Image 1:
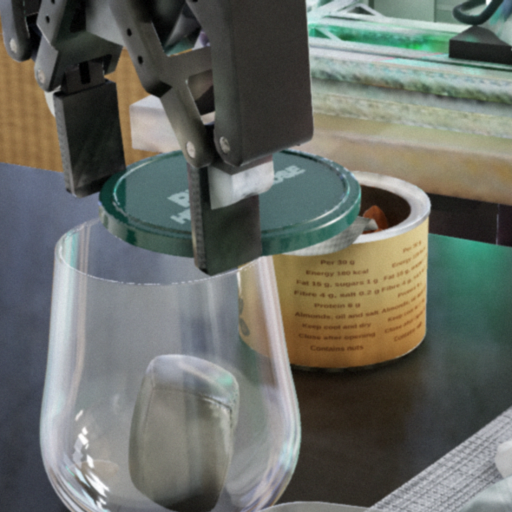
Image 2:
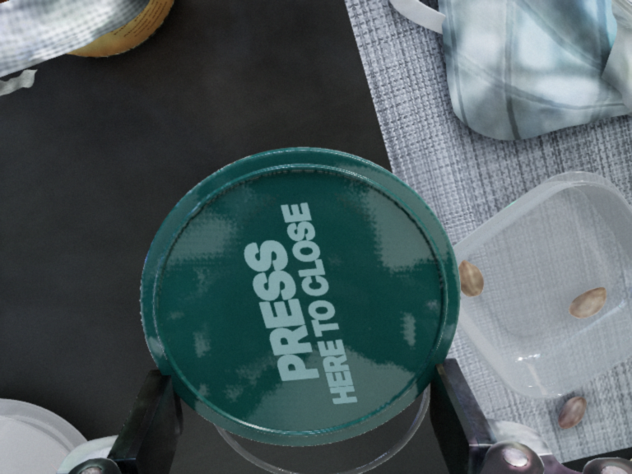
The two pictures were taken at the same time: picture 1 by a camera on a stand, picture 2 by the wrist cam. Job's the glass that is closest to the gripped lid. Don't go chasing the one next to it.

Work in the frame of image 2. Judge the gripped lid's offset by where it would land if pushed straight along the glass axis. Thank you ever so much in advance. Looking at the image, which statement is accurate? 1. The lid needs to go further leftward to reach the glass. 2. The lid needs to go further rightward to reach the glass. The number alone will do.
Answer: 2
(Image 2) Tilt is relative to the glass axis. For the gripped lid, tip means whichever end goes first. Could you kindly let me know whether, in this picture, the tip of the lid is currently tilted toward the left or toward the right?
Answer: The tip is tilted toward the left.
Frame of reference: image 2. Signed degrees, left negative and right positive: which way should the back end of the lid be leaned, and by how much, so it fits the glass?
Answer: -2°
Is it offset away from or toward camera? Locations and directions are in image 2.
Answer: Toward
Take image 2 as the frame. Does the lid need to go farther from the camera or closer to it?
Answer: Farther from the camera, by 28.7 mm.
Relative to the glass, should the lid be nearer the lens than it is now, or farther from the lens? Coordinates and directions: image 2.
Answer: Farther
